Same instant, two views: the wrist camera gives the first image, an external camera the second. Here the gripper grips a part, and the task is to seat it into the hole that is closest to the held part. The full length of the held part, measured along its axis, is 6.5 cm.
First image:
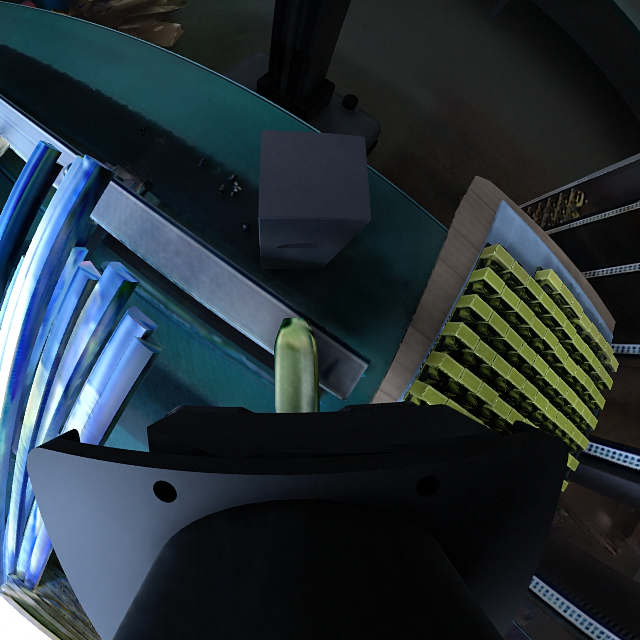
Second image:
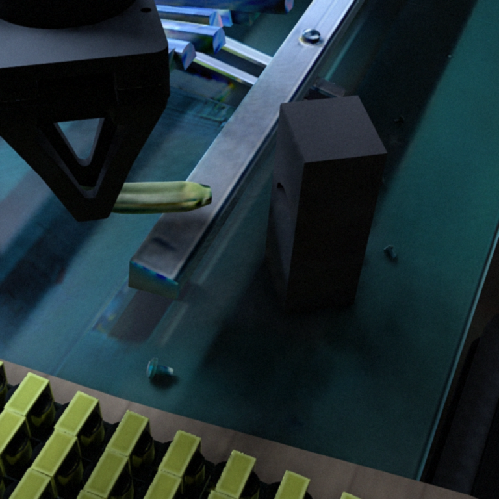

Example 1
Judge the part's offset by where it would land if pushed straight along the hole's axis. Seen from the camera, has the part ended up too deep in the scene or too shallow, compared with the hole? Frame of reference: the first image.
Too shallow
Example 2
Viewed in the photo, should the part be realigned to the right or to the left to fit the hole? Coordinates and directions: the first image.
Right
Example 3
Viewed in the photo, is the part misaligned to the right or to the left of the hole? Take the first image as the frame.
Left
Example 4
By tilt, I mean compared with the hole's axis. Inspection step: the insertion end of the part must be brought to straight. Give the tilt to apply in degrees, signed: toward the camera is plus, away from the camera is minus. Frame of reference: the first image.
5°
